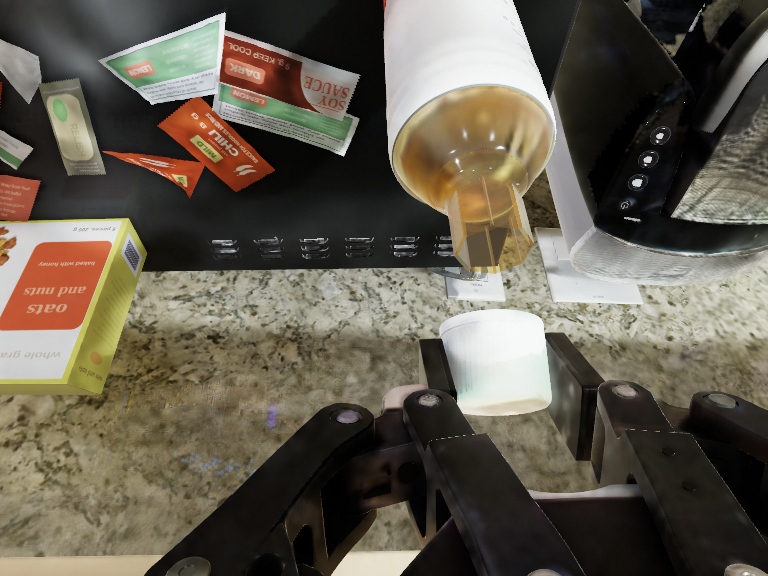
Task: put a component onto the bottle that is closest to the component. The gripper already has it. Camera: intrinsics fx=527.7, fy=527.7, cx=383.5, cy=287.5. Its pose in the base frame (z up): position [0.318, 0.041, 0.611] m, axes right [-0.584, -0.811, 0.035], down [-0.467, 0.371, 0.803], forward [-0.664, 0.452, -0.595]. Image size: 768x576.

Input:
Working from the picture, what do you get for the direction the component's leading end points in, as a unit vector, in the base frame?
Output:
[0.14, -0.17, -0.98]
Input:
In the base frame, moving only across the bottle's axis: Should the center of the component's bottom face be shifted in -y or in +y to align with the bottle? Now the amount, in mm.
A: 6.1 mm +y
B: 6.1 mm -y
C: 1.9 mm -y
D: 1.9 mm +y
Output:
B
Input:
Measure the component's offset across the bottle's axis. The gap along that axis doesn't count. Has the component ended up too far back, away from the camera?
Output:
Yes
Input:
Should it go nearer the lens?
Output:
Yes
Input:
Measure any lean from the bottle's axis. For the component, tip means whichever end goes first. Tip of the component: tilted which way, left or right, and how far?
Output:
6.4° to the right
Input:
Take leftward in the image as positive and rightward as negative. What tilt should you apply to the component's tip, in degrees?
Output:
6.4°
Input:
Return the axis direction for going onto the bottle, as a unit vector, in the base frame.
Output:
[0.00, 0.00, -1.00]
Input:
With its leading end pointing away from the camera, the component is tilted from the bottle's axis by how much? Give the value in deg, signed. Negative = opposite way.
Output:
-11.1
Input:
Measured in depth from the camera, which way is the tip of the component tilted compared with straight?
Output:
Toward the camera
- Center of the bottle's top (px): (493, 250)
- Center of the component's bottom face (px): (490, 327)
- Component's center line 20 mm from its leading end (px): (494, 390)
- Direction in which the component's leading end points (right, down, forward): [0.02, -0.91, 0.41]
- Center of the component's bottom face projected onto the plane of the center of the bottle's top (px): (477, 257)
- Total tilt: 12.8 deg
